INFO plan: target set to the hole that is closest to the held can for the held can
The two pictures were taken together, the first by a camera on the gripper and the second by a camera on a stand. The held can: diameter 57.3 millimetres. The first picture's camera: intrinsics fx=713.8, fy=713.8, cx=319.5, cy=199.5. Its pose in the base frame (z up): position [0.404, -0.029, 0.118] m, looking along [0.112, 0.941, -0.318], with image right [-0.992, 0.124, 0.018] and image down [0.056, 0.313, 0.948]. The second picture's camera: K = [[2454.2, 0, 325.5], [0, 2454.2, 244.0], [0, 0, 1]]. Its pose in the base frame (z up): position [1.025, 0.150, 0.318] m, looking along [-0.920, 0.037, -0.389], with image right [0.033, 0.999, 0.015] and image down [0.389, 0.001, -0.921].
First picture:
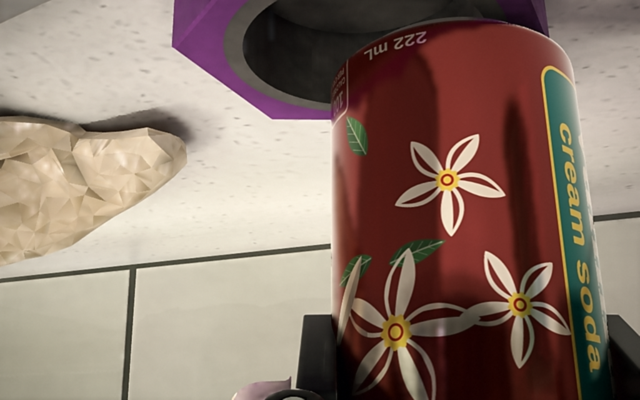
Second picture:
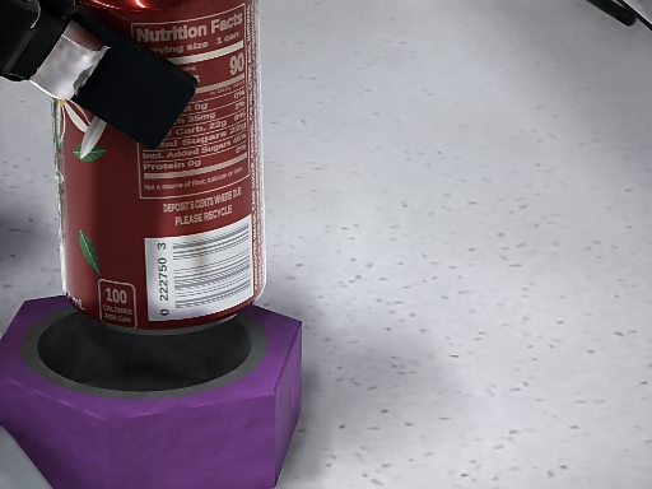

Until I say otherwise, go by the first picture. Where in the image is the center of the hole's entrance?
(364, 51)
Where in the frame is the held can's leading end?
(447, 70)
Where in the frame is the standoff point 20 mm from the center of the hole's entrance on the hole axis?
(367, 126)
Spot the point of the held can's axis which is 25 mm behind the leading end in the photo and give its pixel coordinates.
(453, 164)
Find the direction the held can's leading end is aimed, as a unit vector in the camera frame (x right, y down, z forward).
[0.00, -0.94, 0.35]
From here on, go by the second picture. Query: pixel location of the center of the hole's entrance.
(144, 344)
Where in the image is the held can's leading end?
(165, 300)
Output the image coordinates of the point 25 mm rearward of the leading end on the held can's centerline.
(161, 219)
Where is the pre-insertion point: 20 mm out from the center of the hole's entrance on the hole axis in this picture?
(143, 277)
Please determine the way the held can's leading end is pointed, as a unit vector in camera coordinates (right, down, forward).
[0.02, 0.91, 0.41]
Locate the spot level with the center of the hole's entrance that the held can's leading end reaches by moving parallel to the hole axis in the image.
(165, 314)
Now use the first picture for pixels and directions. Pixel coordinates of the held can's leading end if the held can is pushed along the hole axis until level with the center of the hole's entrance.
(446, 55)
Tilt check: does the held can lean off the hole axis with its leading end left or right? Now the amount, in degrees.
Right, 1°
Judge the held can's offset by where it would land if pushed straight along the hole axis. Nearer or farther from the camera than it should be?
farther
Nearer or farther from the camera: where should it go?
nearer
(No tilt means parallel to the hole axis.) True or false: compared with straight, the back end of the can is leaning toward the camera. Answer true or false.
true
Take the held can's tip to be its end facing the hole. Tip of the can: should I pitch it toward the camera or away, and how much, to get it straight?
Toward, 2°
